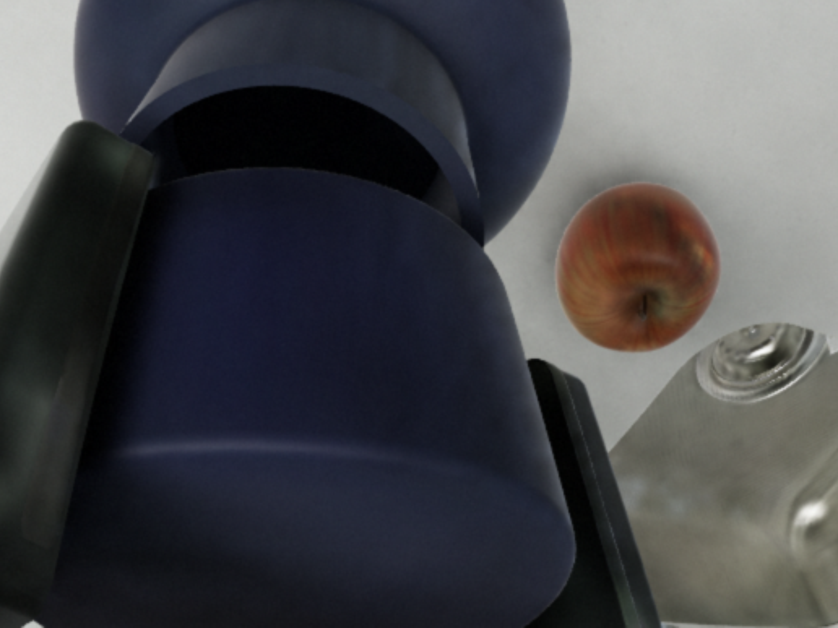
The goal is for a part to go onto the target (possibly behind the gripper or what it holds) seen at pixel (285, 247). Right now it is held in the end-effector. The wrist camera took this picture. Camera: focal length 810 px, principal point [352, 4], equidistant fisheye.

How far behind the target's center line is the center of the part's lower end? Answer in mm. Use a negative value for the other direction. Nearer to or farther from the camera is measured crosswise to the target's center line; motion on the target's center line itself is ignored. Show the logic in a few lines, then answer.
Leading end at [277, 347], target at [285, 247]
Gap along the axis ≈ 5.5 mm
Pushed straight on, it lands at [284, 311]
Its miss has a component of 63.4 px away from the viewer
Scale that way ≈ 8.27 px/mm
Offset = 63.4 / 8.27 = 7.7 mm
Final answer: 7.7
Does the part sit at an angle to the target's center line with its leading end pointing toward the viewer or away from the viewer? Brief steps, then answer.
Leading end at [277, 347]
20 mm back along its center line: [274, 535]
If it were straight, that would be at [246, 518]
The difference has a component of 14.5 px away from the viewer
At about 7.37 px/mm, that's 14.5 / 7.37 = 2.0 mm
Its tail end leans asin(2.0 / 20) = 6° that way, so its leading end points toward the viewer
Final answer: Toward
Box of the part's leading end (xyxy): [48, 161, 508, 472]
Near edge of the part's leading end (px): [318, 162]
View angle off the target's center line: 35°
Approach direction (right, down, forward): [0.04, -0.29, 0.96]
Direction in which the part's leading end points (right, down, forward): [-0.05, -0.40, 0.91]
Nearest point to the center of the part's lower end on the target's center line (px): [278, 281]
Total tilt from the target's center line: 9°
